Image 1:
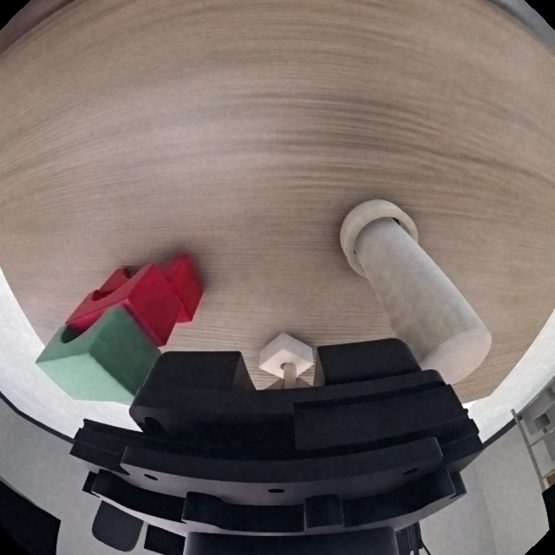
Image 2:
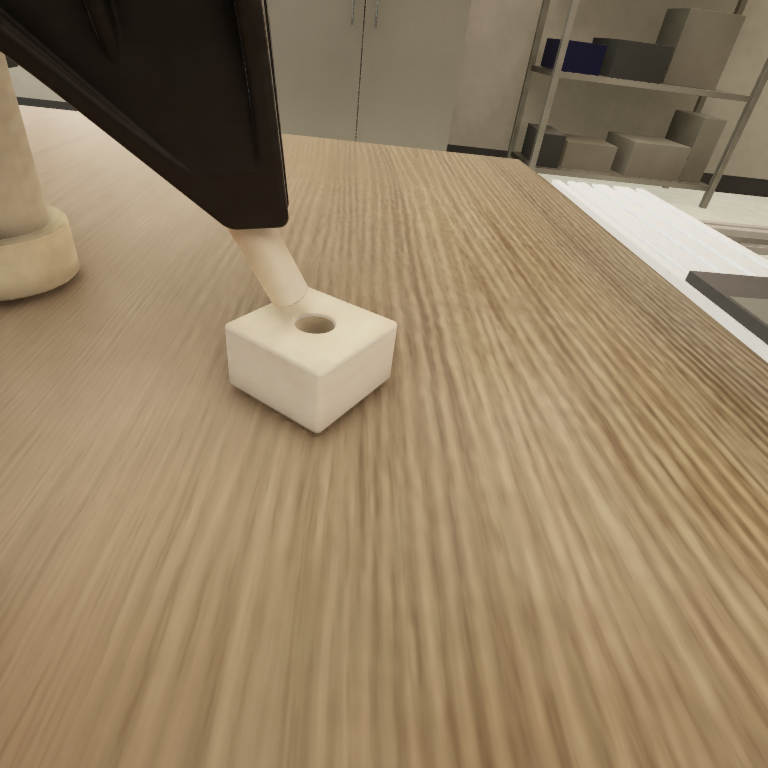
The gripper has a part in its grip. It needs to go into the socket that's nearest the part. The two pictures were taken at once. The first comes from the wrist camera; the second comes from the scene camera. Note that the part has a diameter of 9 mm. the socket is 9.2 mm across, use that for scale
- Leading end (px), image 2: [291, 297]
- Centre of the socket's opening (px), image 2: [315, 322]
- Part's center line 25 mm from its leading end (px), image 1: [290, 385]
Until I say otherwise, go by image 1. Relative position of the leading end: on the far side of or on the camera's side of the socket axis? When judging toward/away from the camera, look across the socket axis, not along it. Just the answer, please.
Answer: Camera's side
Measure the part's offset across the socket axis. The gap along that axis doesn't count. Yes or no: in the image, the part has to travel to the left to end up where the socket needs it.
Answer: Yes
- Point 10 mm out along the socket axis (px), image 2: [316, 282]
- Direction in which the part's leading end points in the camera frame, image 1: [0.04, -0.09, 0.99]
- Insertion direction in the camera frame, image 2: [-0.11, 0.81, 0.58]
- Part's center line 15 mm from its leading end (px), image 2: [258, 239]
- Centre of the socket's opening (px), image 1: [286, 367]
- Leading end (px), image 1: [290, 367]
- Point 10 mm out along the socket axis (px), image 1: [286, 378]
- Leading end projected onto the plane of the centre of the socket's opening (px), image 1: [289, 362]
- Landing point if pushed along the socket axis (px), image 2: [291, 316]
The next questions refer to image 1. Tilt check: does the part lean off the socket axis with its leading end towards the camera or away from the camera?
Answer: Away
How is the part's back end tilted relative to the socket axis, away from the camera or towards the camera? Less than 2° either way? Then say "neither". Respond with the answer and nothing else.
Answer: Towards
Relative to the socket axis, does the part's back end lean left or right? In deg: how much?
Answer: 0°
